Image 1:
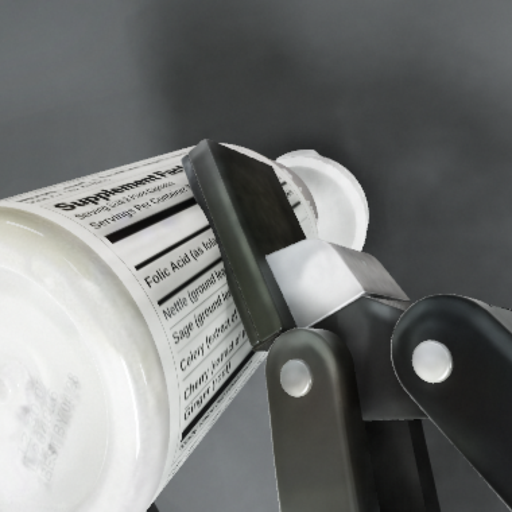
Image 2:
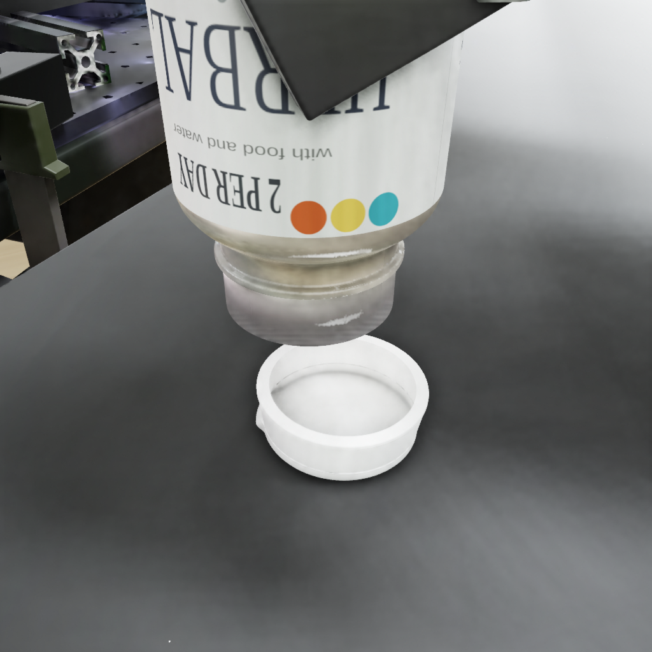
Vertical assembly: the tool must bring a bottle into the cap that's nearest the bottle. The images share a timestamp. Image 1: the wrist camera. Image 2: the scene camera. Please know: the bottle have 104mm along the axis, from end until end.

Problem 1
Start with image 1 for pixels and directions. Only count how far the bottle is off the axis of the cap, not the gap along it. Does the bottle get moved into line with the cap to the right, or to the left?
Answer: right
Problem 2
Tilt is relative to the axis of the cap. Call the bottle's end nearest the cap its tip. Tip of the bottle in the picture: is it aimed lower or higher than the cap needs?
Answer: lower
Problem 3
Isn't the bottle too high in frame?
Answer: Yes
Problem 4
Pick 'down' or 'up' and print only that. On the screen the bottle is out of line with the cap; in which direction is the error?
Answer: up
